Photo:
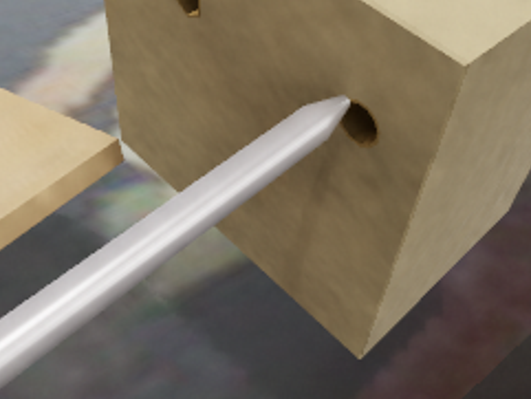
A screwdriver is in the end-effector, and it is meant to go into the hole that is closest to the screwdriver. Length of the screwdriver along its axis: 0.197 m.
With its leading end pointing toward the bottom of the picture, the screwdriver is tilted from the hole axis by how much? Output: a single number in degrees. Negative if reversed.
-3
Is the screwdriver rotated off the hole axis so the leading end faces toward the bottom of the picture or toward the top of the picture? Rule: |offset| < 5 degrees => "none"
none
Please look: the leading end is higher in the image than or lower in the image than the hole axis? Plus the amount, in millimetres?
Higher, 3.4 mm
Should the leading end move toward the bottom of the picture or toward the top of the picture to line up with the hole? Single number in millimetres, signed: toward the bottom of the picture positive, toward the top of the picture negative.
3.4
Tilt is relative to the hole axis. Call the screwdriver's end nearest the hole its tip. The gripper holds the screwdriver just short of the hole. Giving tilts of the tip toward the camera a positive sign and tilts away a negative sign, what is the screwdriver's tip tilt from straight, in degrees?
+3°
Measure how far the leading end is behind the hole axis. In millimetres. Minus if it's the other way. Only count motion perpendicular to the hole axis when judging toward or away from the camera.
-1.4
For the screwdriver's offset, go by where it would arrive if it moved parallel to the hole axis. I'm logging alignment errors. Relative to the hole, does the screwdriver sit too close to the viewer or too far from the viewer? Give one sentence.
It sits too close to the viewer.
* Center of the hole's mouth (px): (358, 123)
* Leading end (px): (345, 101)
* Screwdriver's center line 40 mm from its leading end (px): (72, 299)
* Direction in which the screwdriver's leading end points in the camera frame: [0.66, -0.52, 0.55]
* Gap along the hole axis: 0.9 mm
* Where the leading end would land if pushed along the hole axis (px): (349, 98)
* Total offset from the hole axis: 3.7 mm
